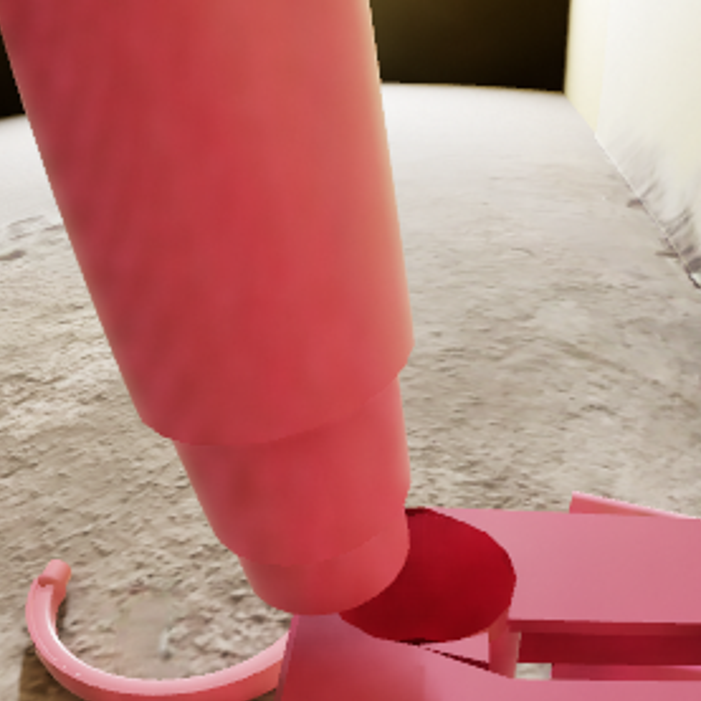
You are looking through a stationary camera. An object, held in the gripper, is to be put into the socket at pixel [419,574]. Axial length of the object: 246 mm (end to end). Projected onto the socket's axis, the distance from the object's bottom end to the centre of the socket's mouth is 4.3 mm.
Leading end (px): (325,548)
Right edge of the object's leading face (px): (409,538)
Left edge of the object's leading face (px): (244,559)
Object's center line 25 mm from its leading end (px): (269,349)
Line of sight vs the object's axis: 45°
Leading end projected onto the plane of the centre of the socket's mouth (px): (328,578)
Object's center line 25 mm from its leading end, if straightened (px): (310,330)
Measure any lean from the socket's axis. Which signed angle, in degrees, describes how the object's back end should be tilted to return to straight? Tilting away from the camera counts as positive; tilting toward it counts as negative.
+7°
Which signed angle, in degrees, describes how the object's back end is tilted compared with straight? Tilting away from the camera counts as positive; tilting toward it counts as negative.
-7°
